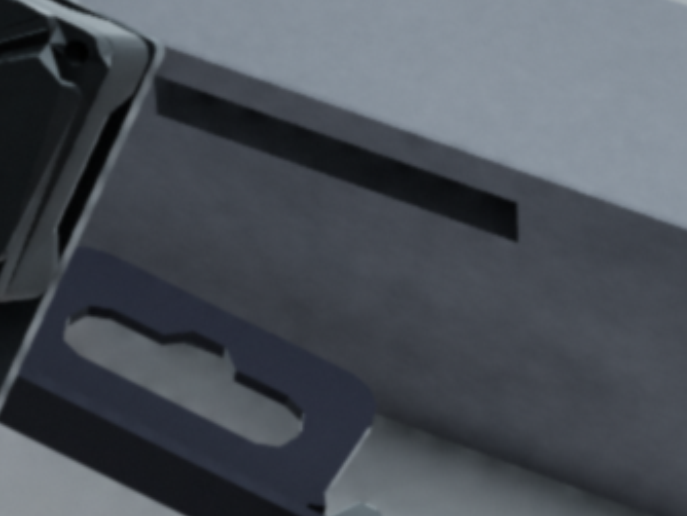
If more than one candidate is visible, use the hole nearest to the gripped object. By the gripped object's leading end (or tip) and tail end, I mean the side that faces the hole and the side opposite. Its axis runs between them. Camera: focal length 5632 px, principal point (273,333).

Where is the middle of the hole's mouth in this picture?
(334,157)
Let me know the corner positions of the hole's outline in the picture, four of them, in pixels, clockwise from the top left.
(153,74), (517,202), (517,242), (157,114)
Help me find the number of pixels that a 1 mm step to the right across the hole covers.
8.7
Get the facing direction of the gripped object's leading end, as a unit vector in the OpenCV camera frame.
[0.45, -0.63, 0.63]
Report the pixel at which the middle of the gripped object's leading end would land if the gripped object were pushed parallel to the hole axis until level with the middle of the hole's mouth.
(339,143)
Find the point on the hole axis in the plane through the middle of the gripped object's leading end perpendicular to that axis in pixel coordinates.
(222,331)
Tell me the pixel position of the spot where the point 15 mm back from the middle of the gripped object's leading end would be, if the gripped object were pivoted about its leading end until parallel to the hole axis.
(165,414)
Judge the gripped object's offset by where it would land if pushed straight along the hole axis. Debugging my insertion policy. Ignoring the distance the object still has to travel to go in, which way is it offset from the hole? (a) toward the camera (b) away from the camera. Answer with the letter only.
a
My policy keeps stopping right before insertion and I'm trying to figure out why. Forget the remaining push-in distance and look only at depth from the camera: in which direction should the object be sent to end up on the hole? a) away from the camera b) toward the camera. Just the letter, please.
a
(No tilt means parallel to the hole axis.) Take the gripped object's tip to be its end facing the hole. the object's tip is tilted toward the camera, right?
no
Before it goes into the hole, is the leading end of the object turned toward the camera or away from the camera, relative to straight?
away
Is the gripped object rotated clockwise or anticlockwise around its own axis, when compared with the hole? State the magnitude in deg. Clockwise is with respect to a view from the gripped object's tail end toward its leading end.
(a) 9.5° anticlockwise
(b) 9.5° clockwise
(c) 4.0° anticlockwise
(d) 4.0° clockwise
b
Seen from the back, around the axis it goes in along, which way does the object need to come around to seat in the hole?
Counterclockwise
